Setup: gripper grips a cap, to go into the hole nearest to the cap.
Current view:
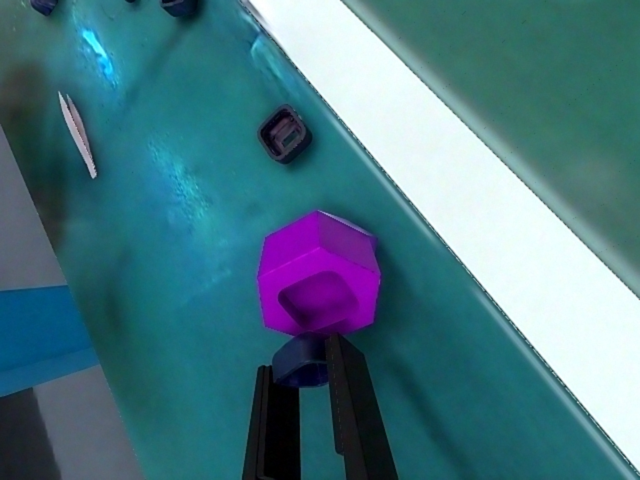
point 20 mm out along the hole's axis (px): (321, 338)
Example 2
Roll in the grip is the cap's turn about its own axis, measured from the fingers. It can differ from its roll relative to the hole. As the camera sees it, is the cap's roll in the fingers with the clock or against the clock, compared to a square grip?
against the clock
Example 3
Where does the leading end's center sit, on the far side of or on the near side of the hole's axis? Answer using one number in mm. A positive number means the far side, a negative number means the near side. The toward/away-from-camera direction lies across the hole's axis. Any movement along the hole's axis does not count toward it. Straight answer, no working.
21.3
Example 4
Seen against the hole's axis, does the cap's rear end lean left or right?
right
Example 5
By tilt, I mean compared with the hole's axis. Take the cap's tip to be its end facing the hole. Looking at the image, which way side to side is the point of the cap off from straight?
Left
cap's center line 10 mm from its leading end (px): (312, 363)
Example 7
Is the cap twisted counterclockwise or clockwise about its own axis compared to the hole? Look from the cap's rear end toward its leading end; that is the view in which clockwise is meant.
counterclockwise
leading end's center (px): (309, 343)
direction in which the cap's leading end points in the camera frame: [-0.18, -0.73, 0.66]
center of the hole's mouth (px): (319, 302)
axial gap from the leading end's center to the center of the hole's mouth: 5.7 mm
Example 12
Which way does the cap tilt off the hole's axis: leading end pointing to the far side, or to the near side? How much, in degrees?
14 deg to the near side
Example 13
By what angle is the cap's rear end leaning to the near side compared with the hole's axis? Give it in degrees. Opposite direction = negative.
-14
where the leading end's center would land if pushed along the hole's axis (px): (309, 333)
